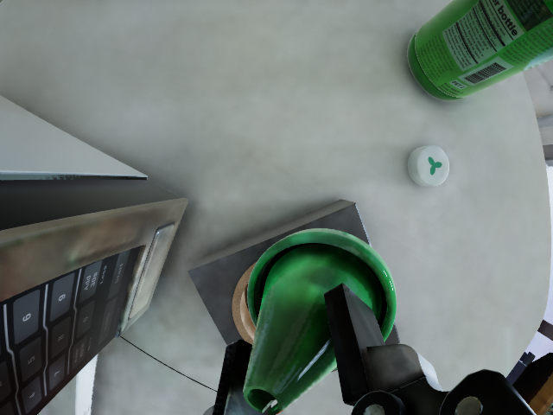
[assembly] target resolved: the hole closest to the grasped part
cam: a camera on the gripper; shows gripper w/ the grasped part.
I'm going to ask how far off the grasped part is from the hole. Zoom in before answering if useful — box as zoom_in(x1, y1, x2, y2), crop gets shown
zoom_in(180, 105, 490, 415)
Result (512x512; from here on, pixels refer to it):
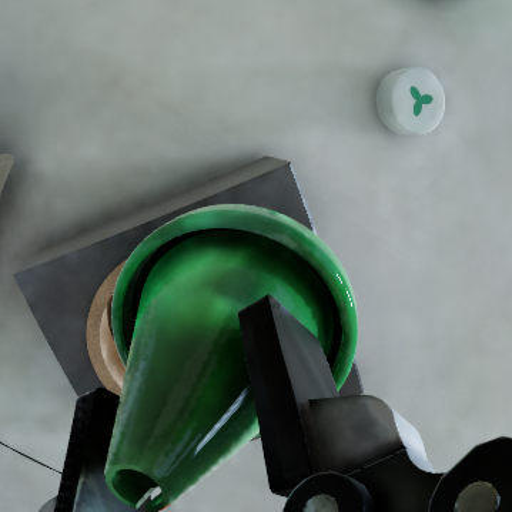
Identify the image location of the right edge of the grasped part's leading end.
(356, 303)
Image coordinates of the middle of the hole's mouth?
(194, 340)
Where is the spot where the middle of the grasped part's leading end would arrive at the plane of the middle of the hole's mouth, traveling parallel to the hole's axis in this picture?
(219, 282)
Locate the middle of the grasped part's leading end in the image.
(234, 322)
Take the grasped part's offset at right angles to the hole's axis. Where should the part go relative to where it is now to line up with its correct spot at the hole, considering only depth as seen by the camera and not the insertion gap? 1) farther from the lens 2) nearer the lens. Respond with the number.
1
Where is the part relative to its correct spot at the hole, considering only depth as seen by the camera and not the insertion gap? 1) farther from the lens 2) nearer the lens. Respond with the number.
2
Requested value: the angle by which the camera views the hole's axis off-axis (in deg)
27 degrees
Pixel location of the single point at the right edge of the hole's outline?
(284, 315)
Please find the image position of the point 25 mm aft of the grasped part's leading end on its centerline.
(211, 364)
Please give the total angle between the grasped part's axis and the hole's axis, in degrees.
21 degrees
